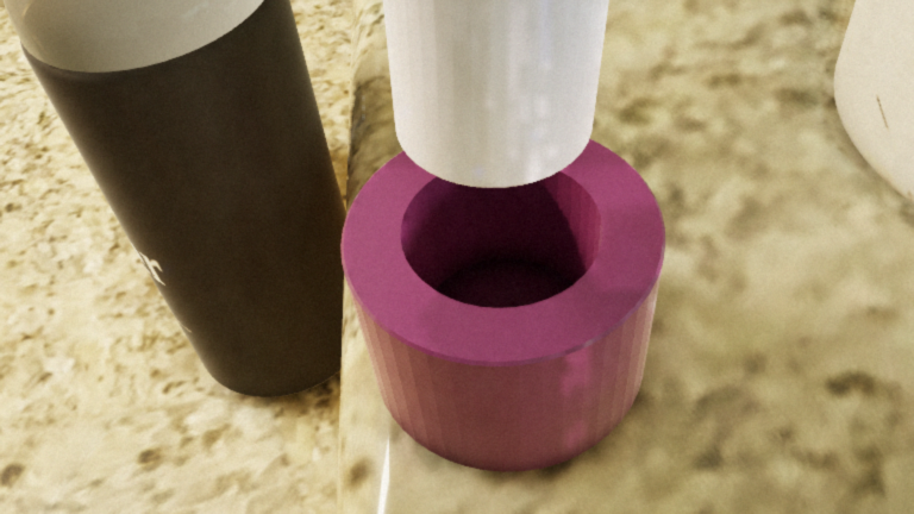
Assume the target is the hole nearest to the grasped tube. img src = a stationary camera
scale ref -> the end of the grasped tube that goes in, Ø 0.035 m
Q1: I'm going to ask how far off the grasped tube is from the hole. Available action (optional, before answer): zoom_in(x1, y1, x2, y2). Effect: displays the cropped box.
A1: zoom_in(230, 0, 730, 500)
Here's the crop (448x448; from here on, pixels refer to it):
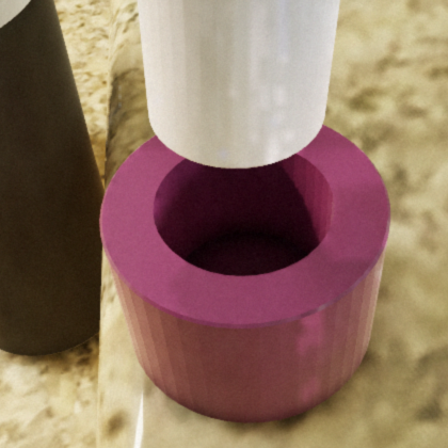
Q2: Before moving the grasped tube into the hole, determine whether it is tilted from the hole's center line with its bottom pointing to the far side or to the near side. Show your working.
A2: Bottom at (236, 113)
10 mm back along its center line: (236, 71)
If it were straight, that would be at (233, 73)
The difference has a component of 1.5 px to the far side
At about 3.36 px/mm, that's 1.5 / 3.36 = 0.4 mm
Its tail end leans asin(0.4 / 10) = 2° that way, so its bottom points to the near side
Answer: Near side
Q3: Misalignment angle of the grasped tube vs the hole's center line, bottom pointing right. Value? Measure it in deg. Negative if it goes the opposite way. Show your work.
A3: Bottom at (236, 113)
10 mm back along its center line: (236, 71)
If it were straight, that would be at (233, 73)
The difference has a component of 2.5 px right
At about 5.34 px/mm, that's 2.5 / 5.34 = 0.5 mm
Its tail end leans asin(0.5 / 10) = 3° that way, so its bottom points left
Answer: -3
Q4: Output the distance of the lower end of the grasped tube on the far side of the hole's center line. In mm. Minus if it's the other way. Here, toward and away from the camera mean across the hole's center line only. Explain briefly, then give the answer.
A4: Bottom at (236, 113), hole at (242, 203)
Gap along the axis ≈ 26.0 mm
Pushed straight in, it lands at (241, 201)
Its miss has a component of 1.9 px to the far side
Scale that way ≈ 3.31 px/mm
Offset = 1.9 / 3.31 = 0.6 mm
Answer: +0.6
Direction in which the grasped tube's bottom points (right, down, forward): [0.03, 0.67, 0.74]
